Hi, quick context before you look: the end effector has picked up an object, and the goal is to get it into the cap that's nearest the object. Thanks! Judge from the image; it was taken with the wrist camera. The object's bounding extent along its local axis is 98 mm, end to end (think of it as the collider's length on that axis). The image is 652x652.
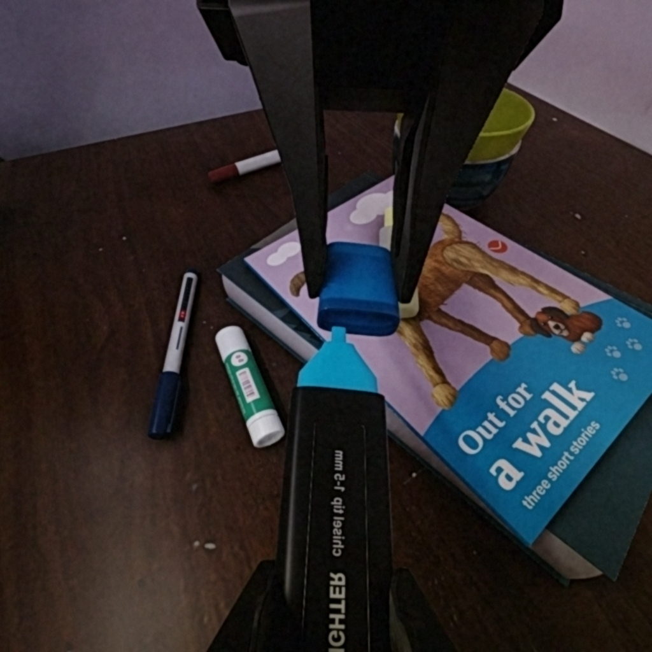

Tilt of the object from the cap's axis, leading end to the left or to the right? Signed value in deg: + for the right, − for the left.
0

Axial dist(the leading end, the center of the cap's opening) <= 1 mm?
yes

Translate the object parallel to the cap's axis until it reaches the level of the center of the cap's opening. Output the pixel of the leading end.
(338, 325)

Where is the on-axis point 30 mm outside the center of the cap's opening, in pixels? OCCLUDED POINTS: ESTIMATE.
(359, 409)

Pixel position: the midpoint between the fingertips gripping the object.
(332, 584)

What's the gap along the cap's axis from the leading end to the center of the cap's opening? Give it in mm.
0.3 mm

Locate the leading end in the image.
(338, 326)

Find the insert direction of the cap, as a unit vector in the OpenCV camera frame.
[0.04, -0.81, 0.58]

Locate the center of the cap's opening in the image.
(358, 323)

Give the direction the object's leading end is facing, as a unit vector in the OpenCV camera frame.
[0.04, -0.82, 0.58]

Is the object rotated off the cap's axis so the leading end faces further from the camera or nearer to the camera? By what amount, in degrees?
1° nearer

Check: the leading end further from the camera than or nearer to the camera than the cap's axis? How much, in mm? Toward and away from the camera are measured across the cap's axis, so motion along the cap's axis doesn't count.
1.7 mm further
